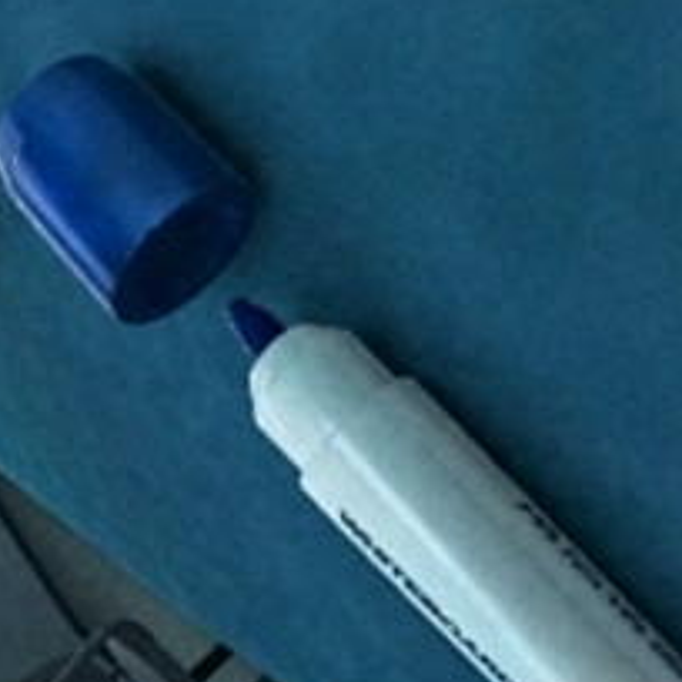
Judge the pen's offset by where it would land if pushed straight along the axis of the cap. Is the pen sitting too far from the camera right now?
Yes

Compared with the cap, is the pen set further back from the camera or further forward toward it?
Further back

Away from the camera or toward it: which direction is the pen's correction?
Toward the camera.
